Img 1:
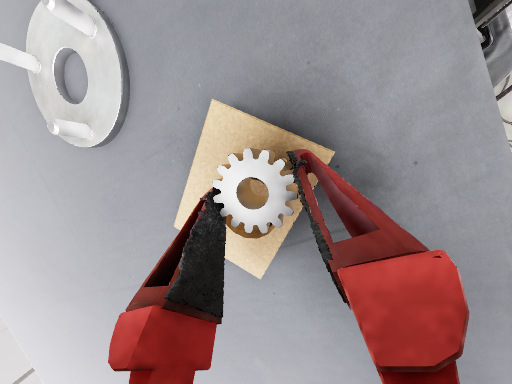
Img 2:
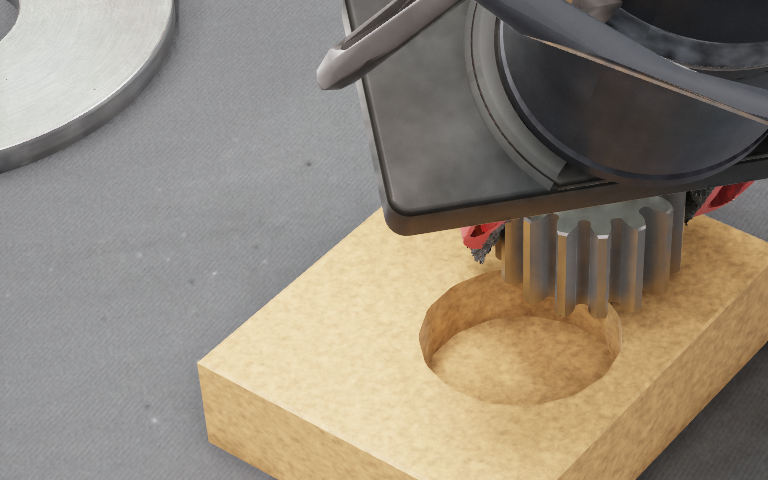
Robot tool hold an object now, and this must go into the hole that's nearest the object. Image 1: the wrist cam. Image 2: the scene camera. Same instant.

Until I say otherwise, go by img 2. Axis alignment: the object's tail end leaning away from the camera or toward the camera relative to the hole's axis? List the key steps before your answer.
If it were straight, the object would be seen about 49° from end-on
It's seen about 47° from end-on
Its tail end leans 49 - 47 = 2° toward the camera, so its leading end points away from the camera
So: Toward
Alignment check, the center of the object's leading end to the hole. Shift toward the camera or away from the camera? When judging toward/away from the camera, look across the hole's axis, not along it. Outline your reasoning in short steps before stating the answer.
Img 2: leading end at (588, 255), hole at (520, 334)
Img 1: leading end at (261, 184), hole at (248, 209)
Let g be the gap along the axis, d the offset away from img 2's camera, and s the offset to the right in img 2
s ≈ 15.7 mm
In img 2 it looks 17.5 mm out along the axis: 0.74 g + 0.68 d - 0.01 s = 17.5
In img 1 it looks -17.3 mm out along the axis: 0.43 g - 0.52 d - 0.74 s = -17.3
Solving: g = 7.9 mm, d = 17.4 mm
So: Toward
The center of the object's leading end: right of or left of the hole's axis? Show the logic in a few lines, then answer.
Leading end at (588, 255), hole at (520, 334)
Gap along the axis ≈ 7.9 mm
Pushed straight in, it lands at (588, 281)
Its miss has a component of 69.1 px right
Scale that way ≈ 4.41 px/mm
Offset = 69.1 / 4.41 = 15.7 mm
So: Right
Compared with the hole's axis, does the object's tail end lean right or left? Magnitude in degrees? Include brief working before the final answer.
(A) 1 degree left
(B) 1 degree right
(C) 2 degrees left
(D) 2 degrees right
Leading end at (588, 255)
10 mm back along its center line: (589, 223)
If it were straight, that would be at (588, 221)
The difference has a component of 1.3 px right
At about 4.46 px/mm, that's 1.3 / 4.46 = 0.3 mm
Its tail end leans asin(0.3 / 10) = 2° that way, so its leading end points left
So: D
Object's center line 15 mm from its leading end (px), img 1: (256, 189)
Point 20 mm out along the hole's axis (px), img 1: (238, 219)
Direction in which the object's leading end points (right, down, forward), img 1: [0.22, -0.23, 0.95]
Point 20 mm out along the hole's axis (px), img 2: (518, 267)
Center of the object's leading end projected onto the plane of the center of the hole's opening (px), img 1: (264, 182)
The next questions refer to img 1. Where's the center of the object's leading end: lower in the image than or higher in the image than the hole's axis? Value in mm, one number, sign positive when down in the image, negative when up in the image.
-20.4
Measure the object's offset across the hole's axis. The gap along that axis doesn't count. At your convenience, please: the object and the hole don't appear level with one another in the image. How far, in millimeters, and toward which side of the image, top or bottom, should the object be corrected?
Toward the bottom, 20.4 mm
